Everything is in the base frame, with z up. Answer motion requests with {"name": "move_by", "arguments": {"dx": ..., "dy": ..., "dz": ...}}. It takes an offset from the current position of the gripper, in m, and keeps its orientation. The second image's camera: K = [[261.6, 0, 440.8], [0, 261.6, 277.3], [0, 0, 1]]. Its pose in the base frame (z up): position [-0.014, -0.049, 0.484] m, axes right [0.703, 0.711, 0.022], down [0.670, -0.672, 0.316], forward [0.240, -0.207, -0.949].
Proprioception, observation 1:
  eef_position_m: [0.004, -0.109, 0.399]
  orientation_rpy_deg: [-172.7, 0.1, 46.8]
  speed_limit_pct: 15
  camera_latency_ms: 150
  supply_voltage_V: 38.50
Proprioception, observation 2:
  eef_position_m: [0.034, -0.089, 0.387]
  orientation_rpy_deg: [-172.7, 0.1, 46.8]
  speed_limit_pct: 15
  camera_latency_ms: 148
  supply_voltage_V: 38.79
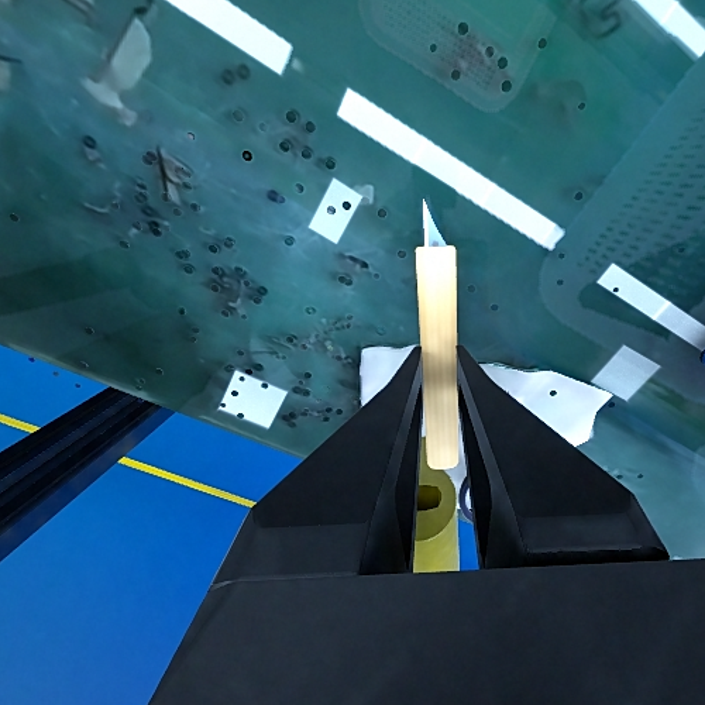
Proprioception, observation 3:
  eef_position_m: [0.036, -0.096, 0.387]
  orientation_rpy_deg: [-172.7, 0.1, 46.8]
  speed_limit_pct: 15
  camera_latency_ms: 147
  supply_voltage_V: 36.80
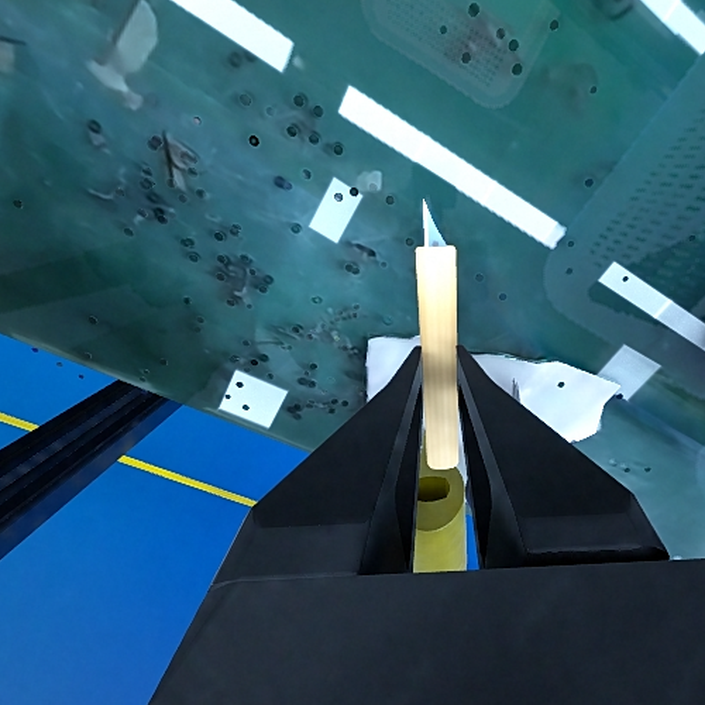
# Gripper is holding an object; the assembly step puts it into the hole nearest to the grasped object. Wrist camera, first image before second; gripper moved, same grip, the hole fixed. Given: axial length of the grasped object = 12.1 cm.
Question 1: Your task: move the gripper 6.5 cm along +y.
{"name": "move_by", "arguments": {"dx": 0.000, "dy": 0.065, "dz": 0.000}}
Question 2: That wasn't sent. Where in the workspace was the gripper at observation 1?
[0.004, -0.109, 0.399]
